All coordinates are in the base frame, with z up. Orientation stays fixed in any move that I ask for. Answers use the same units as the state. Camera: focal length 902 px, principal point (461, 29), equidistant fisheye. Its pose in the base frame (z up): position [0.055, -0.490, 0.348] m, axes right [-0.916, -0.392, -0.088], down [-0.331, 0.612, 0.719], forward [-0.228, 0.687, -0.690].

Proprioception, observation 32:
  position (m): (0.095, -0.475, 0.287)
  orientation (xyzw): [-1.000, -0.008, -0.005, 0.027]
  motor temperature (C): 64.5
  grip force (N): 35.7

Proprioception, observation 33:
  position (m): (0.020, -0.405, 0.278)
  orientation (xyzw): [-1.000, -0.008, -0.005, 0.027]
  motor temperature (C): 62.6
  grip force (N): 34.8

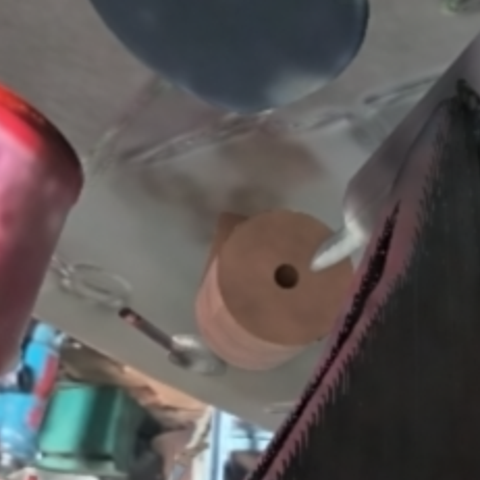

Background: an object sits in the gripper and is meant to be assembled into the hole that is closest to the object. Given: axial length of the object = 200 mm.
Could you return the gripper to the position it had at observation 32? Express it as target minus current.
(0.075, -0.070, 0.009)
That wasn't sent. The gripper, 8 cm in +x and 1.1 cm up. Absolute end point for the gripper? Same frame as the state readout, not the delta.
(0.100, -0.405, 0.289)
